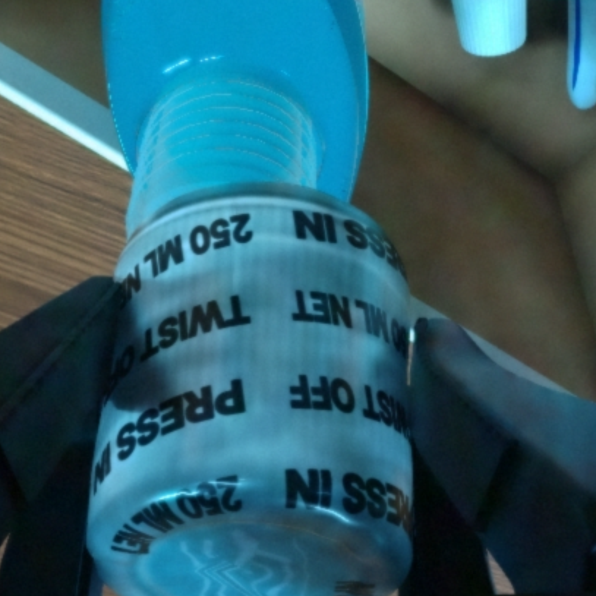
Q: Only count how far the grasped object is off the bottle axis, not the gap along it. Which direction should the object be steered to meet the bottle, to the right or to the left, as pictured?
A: It should be steered to the left.

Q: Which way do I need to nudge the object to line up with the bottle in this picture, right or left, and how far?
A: Left, 5.3 mm

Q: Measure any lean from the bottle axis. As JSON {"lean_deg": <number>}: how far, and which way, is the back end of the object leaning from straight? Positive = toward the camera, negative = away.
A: {"lean_deg": -13}

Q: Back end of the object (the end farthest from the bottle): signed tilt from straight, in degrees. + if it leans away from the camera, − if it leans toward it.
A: 13°

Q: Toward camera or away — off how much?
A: 10.6 mm toward the camera.
